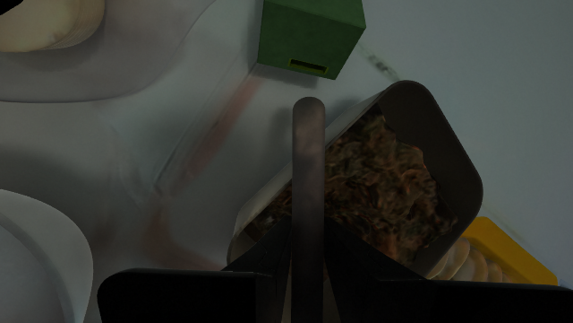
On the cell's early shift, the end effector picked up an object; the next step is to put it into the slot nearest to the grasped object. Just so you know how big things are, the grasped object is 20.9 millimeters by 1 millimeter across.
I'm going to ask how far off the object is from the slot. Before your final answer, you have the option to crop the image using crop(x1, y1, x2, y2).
crop(190, 20, 400, 230)
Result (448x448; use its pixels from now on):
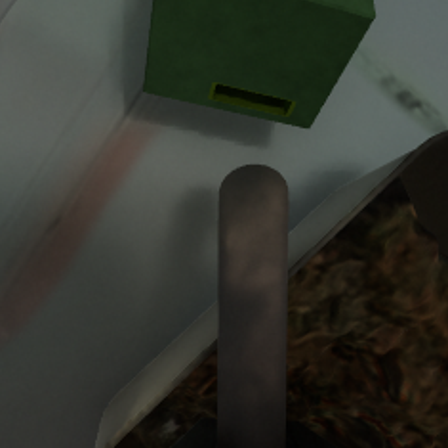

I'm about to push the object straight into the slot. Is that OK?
No. Twist the object 18.5° clockwise, as seen from its back end. Move the object 2.4 mm nearer to the camera. Then push it straight in.

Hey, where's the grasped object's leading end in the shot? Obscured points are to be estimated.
[253, 164]

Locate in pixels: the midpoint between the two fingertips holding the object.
[242, 439]

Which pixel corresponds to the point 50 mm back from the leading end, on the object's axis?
[252, 316]

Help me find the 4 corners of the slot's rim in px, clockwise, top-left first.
[216, 83], [292, 101], [285, 115], [211, 99]

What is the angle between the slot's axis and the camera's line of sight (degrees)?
40.9°

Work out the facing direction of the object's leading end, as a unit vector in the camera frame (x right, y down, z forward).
[0.05, -0.92, 0.38]

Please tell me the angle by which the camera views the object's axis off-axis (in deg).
49.8°

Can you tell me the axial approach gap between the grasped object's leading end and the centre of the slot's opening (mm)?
24.8 mm

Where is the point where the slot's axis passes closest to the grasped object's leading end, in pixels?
[252, 159]

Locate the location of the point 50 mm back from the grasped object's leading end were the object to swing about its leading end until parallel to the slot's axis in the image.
[253, 314]

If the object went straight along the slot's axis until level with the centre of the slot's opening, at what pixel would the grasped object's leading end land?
[253, 106]
